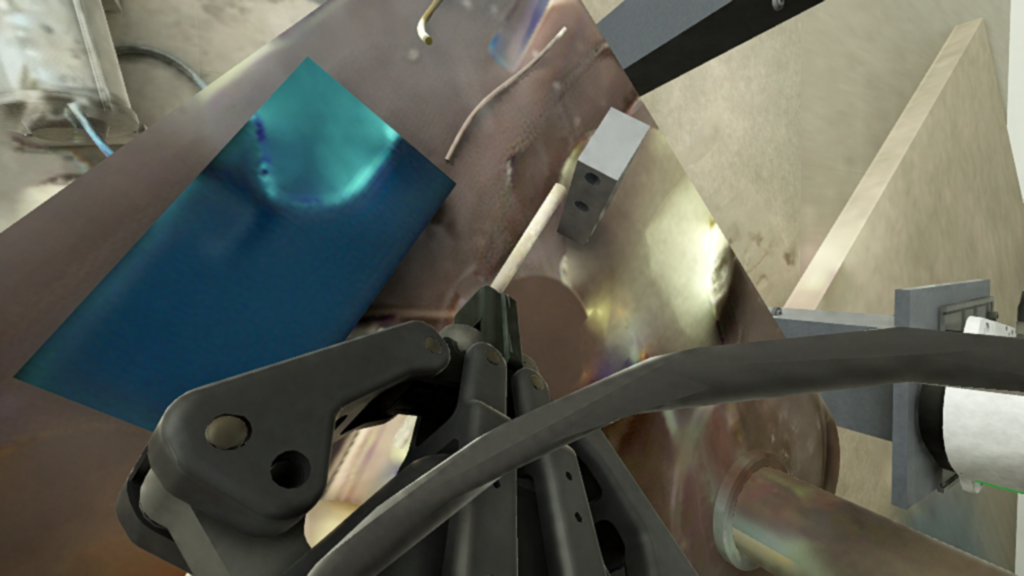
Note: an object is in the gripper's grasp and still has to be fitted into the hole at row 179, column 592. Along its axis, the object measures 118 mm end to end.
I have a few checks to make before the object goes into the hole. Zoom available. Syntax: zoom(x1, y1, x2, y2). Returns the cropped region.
zoom(480, 70, 670, 260)
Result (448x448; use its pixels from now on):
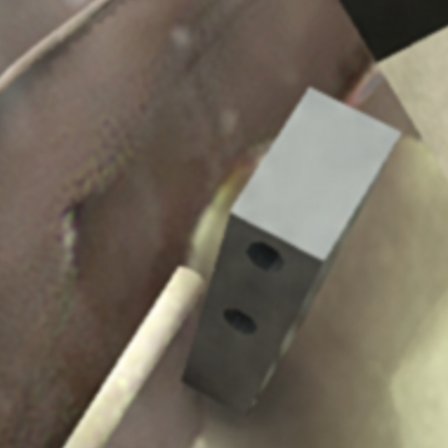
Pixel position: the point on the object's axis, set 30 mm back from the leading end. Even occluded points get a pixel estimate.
(97, 425)
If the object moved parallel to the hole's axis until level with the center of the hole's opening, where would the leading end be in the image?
(231, 215)
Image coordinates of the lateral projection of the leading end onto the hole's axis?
(227, 317)
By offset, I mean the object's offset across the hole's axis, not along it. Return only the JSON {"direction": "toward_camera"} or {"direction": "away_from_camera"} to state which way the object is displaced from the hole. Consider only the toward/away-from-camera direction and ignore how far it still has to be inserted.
{"direction": "toward_camera"}
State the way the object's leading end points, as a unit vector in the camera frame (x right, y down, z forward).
[0.53, -0.84, 0.07]
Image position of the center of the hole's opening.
(264, 257)
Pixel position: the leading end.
(192, 276)
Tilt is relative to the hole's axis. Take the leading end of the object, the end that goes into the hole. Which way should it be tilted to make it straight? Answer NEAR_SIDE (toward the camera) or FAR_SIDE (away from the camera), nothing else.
FAR_SIDE
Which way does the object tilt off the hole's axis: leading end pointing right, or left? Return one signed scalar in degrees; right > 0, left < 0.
0
